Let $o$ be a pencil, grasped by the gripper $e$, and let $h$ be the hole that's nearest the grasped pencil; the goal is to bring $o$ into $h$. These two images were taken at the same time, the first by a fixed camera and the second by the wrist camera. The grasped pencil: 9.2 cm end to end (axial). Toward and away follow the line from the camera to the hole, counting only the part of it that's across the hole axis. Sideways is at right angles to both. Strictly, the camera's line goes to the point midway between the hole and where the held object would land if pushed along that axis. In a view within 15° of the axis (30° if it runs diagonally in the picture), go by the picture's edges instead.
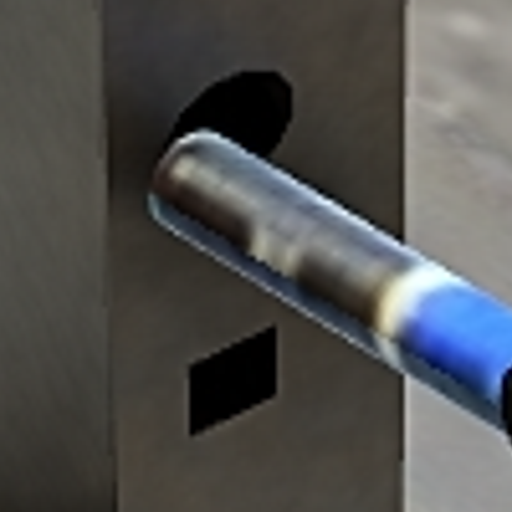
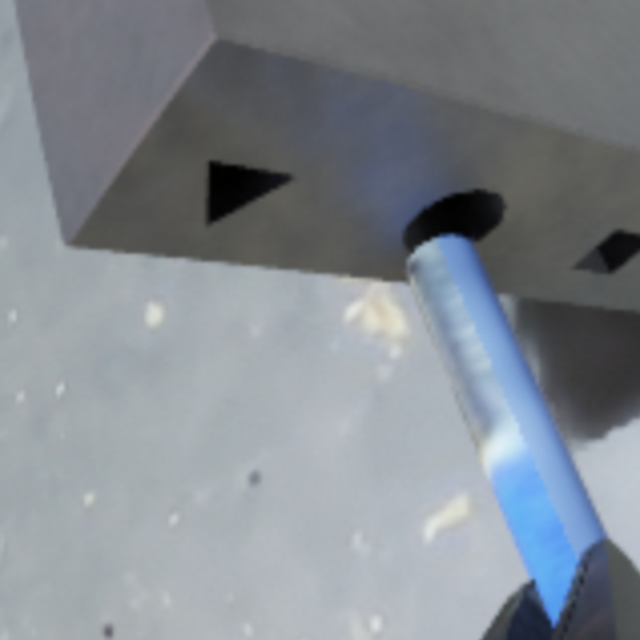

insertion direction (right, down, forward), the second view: [-0.37, -0.86, 0.35]

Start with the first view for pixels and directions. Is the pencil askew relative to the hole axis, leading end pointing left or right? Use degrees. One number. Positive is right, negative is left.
-13
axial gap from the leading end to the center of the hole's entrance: 1.7 mm
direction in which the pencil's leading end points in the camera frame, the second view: [-0.34, -0.75, 0.56]
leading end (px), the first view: [190, 179]

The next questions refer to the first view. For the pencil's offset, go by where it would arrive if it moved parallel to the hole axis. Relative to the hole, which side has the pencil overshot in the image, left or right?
Left
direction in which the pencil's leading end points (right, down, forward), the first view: [-0.64, -0.38, 0.67]
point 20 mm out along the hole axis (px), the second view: [522, 380]
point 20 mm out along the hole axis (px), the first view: [370, 286]
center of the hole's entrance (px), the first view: [228, 131]
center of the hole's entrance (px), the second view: [454, 224]
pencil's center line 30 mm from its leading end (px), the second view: [533, 476]
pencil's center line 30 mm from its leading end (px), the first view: [448, 336]
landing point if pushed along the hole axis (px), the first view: [178, 166]
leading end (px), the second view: [441, 262]
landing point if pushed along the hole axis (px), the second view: [436, 250]

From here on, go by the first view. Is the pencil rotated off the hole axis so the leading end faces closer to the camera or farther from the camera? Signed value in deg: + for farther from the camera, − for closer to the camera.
5

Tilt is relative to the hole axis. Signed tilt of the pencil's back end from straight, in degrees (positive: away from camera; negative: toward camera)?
-5°

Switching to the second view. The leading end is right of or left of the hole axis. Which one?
left

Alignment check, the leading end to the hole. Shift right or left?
right
